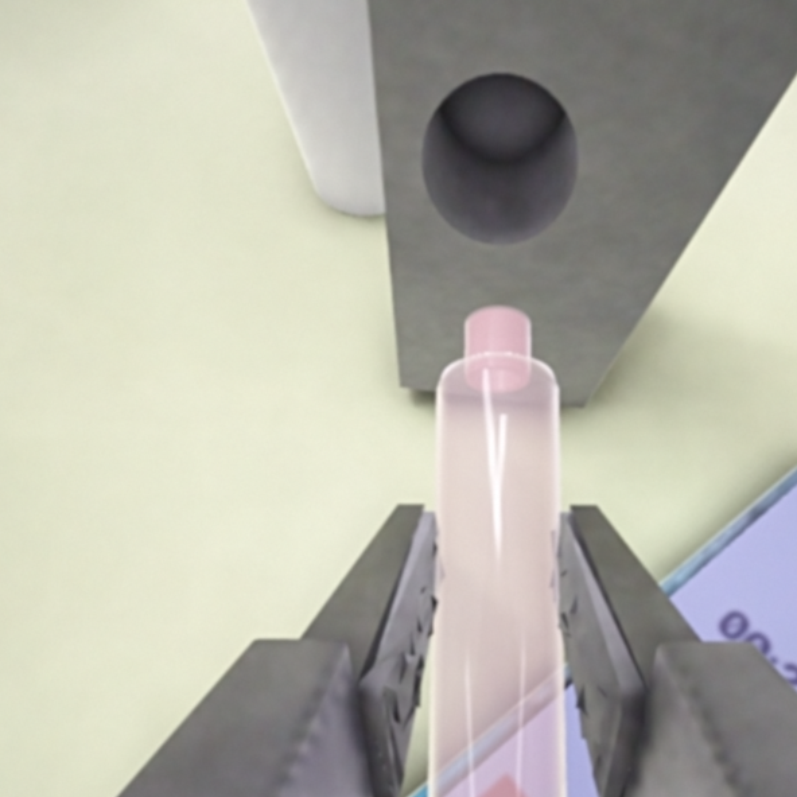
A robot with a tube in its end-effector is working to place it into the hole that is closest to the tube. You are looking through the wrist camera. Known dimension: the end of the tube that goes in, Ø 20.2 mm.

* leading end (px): x=497, y=325
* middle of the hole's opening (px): x=499, y=173
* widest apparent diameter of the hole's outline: 172 px
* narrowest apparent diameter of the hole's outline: 156 px
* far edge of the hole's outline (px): x=497, y=245
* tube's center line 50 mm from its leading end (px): x=497, y=625
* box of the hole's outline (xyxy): [421, 72, 578, 244]
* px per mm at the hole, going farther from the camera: 7.1
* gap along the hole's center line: 17 mm
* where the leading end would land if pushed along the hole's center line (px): x=500, y=245
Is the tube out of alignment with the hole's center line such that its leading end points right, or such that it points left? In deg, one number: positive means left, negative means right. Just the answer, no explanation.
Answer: 2
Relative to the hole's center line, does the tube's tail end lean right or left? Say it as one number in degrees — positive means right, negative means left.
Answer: 2
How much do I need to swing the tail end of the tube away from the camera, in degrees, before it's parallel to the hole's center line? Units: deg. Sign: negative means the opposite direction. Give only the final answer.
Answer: -12
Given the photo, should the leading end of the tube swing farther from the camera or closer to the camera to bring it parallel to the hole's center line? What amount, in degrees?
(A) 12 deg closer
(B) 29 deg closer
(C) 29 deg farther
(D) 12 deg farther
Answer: D
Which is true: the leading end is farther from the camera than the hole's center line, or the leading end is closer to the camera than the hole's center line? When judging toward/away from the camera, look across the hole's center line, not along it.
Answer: farther
